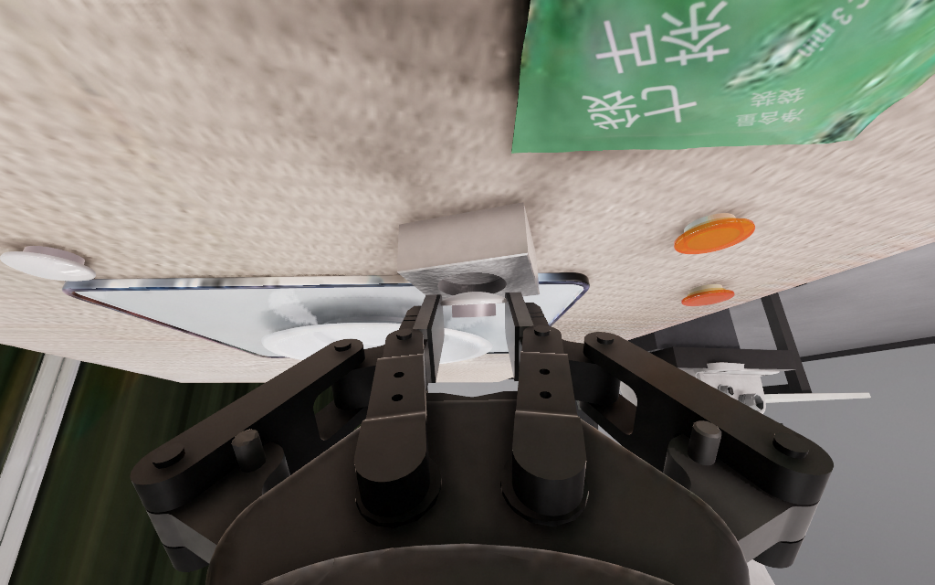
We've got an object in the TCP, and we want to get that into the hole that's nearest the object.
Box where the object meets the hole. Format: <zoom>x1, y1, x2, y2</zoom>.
<zoom>400, 210, 540, 350</zoom>
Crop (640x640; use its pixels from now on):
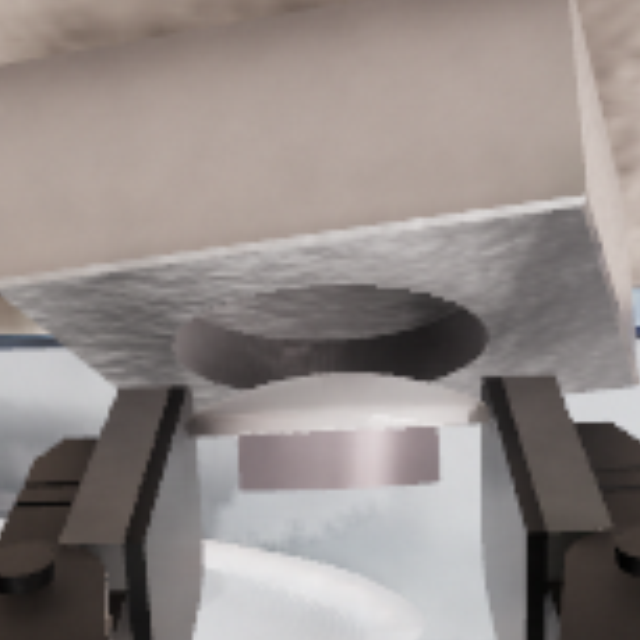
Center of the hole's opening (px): (330, 346)
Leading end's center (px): (335, 373)
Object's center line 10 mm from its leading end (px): (339, 478)
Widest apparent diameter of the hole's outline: 314 px
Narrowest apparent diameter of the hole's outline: 112 px
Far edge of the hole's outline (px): (332, 397)
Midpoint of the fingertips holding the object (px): (339, 501)
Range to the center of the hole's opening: 15.7 cm
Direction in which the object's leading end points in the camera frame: [-0.05, -1.00, 0.04]
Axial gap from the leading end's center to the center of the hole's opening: 3.0 mm
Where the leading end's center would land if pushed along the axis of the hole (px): (334, 344)

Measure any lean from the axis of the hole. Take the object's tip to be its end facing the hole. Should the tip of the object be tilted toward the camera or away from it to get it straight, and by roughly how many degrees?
Away from the camera, 17°

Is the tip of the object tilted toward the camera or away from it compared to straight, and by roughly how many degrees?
Toward the camera, 17°

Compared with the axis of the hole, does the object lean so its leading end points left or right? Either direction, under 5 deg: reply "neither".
neither

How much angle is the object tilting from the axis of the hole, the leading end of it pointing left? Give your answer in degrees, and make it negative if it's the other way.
1
